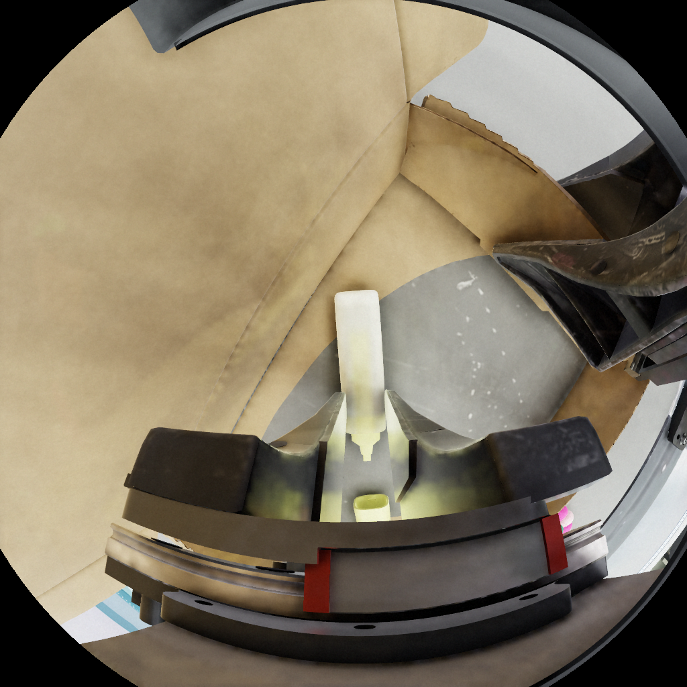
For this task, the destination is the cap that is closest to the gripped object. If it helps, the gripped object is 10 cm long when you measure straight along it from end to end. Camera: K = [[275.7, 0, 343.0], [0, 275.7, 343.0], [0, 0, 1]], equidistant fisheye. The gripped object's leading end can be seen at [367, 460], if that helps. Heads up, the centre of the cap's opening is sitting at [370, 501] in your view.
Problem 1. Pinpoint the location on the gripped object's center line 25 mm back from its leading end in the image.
[365, 424]
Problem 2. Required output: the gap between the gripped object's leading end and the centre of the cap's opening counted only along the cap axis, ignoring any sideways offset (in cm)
3.48
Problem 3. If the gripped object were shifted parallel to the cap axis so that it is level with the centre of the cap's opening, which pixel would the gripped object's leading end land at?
[373, 501]
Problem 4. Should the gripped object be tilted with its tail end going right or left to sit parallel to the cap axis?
Left
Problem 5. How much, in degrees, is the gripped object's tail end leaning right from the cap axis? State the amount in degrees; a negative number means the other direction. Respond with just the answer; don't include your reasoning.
4
